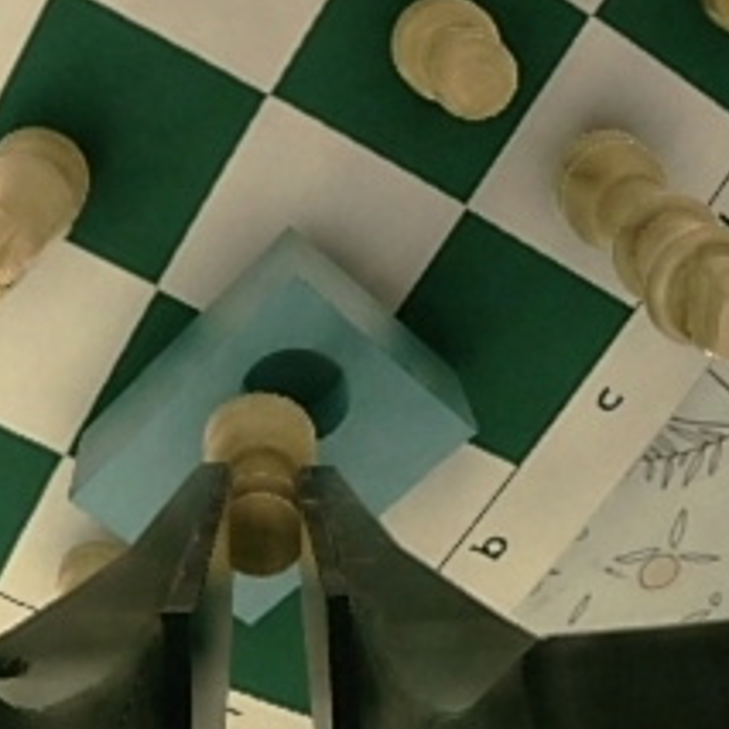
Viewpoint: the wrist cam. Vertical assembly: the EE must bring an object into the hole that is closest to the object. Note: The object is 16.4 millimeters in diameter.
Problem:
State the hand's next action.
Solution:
Shift the object 5.7 mm to the right and 2.7 mm nearer to the camera. Then guide it straight in.
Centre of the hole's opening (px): (294, 398)
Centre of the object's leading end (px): (259, 440)
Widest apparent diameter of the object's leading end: 111 px
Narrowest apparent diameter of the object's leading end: 94 px
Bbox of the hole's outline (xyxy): [238, 348, 350, 446]
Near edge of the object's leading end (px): (255, 391)
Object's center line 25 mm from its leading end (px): (261, 541)
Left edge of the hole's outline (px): (238, 402)
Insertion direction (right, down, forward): [-0.07, -0.41, 0.91]
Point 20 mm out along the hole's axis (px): (302, 471)
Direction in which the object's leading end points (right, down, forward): [-0.06, -0.40, 0.92]
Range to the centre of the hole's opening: 16.1 cm
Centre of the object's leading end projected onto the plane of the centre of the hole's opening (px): (258, 416)
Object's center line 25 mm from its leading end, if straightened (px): (264, 543)
